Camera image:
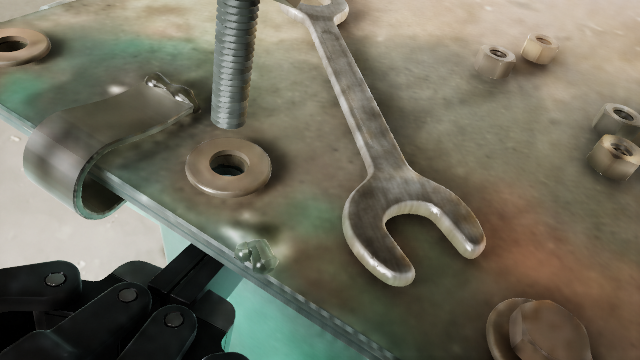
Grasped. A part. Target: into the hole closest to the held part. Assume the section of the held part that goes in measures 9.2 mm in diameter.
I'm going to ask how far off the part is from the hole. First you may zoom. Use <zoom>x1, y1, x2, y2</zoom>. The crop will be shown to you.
<zoom>110, 0, 340, 230</zoom>
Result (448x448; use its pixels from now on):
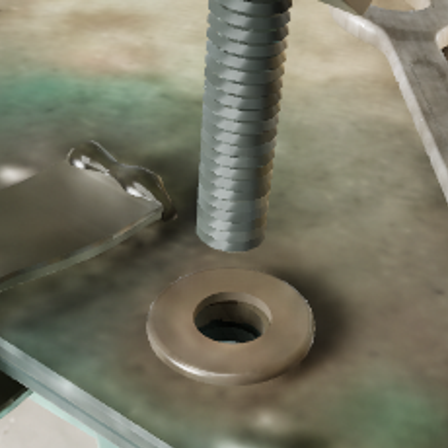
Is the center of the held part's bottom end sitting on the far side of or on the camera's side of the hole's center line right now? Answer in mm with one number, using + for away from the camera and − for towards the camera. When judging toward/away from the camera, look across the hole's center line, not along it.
0.3
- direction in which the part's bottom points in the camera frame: [-0.21, 0.72, 0.67]
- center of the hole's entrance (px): (232, 317)
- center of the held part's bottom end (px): (230, 235)
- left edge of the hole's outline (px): (192, 316)
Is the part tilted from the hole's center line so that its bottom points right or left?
left
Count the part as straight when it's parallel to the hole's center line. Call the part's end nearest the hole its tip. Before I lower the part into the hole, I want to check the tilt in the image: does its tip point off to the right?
No
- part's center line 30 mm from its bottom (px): (249, 17)
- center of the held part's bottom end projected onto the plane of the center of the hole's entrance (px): (228, 315)
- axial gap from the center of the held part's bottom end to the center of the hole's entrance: 14.5 mm
